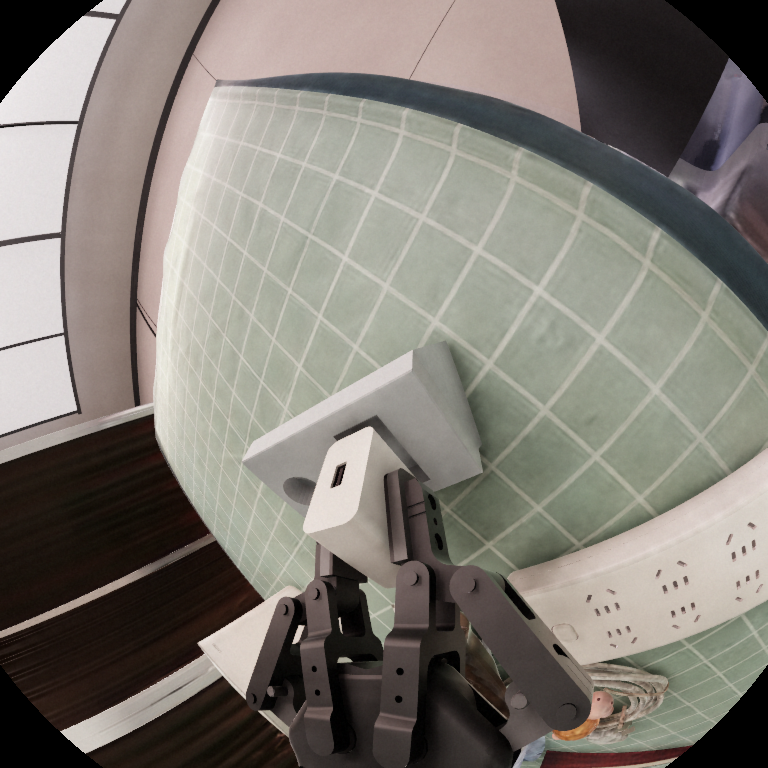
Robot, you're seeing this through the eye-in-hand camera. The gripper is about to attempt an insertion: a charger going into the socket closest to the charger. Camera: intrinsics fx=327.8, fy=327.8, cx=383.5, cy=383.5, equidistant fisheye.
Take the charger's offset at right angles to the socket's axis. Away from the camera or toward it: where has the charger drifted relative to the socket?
Toward it
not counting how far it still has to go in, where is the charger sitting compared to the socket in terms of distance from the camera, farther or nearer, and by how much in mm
nearer, 3 mm
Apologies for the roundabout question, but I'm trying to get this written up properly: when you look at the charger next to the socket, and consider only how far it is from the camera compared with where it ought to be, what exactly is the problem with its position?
It's too close to the camera
